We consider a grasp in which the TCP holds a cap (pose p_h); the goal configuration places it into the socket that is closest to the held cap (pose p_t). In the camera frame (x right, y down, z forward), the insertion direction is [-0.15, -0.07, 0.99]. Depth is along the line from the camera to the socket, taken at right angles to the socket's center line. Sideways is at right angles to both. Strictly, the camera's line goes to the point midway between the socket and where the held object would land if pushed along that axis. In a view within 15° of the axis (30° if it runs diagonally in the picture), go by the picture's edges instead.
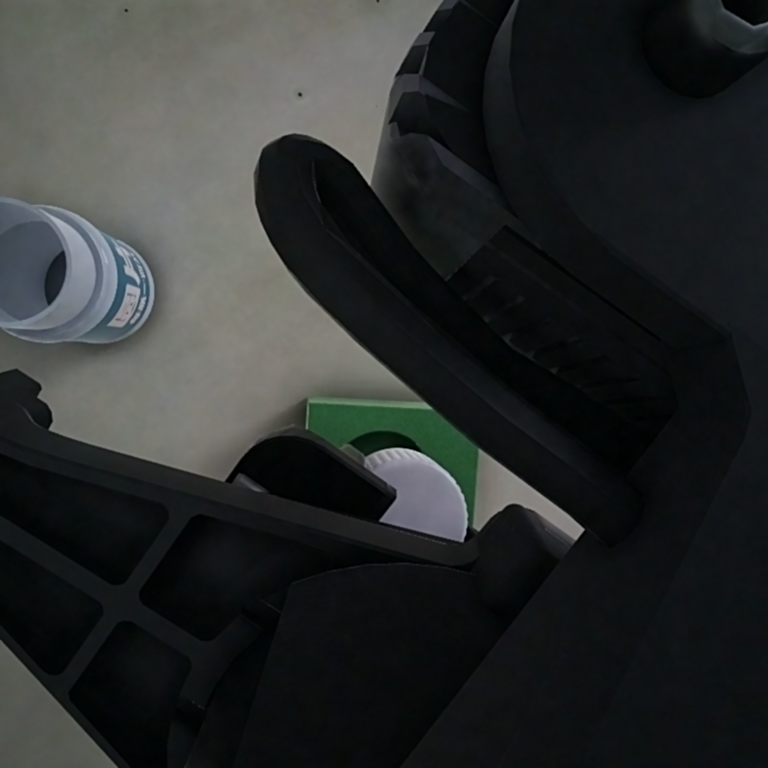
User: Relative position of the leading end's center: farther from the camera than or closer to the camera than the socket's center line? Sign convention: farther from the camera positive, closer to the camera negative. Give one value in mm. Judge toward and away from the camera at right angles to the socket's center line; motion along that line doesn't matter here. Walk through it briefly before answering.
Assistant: Leading end at (395, 506), socket at (381, 484)
Gap along the axis ≈ 26.7 mm
Pushed straight in, it lands at (382, 485)
Its miss has a component of 1.2 px farther from the camera
Scale that way ≈ 2.77 px/mm
Offset = 1.2 / 2.77 = 0.4 mm
Final answer: 0.4
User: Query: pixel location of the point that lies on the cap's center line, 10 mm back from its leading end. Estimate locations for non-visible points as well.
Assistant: (400, 514)
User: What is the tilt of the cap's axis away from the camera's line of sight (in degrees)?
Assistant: 17
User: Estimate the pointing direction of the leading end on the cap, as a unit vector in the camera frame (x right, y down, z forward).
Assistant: [-0.14, -0.03, 0.99]
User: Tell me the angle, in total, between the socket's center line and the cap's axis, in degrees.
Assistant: 2
